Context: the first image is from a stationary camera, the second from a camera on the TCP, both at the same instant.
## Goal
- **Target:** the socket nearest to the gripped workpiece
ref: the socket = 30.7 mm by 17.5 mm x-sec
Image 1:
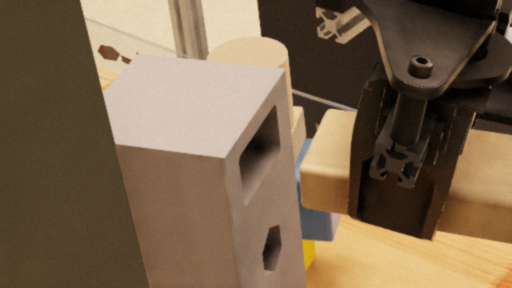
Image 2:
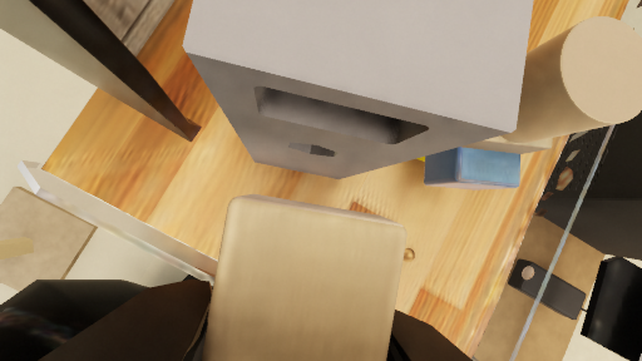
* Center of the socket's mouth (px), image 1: (260, 154)
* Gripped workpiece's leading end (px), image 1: (313, 156)
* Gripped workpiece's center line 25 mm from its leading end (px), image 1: (398, 170)
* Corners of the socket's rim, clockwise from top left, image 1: (275, 102), (281, 150), (245, 208), (238, 158)
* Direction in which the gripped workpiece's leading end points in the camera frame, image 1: [-0.94, -0.15, 0.30]
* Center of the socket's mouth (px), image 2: (336, 120)
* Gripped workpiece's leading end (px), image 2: (318, 206)
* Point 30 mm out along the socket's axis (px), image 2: (306, 277)
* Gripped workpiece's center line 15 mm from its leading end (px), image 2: (304, 289)
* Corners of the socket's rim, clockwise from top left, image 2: (252, 83), (433, 127), (393, 145), (259, 114)
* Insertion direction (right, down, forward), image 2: [0.19, -0.98, 0.08]
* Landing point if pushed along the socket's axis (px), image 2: (335, 117)
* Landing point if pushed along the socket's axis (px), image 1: (259, 149)

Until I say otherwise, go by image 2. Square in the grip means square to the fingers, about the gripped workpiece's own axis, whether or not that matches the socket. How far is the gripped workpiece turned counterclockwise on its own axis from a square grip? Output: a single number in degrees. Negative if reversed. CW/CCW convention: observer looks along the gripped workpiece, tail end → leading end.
6.1

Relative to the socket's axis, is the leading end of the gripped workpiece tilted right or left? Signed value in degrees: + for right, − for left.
-0.8

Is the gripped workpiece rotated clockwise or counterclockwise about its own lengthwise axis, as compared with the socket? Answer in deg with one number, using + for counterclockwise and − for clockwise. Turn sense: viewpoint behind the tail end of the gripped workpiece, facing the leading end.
5.2

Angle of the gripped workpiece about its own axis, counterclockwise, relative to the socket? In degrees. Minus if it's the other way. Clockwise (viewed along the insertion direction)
5.2

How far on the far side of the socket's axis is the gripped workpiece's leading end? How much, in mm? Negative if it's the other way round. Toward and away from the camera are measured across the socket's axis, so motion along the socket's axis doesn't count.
-2.0

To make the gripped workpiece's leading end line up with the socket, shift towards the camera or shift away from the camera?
Away

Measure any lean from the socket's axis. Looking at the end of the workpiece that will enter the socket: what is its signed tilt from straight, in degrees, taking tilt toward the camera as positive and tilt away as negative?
3.7°
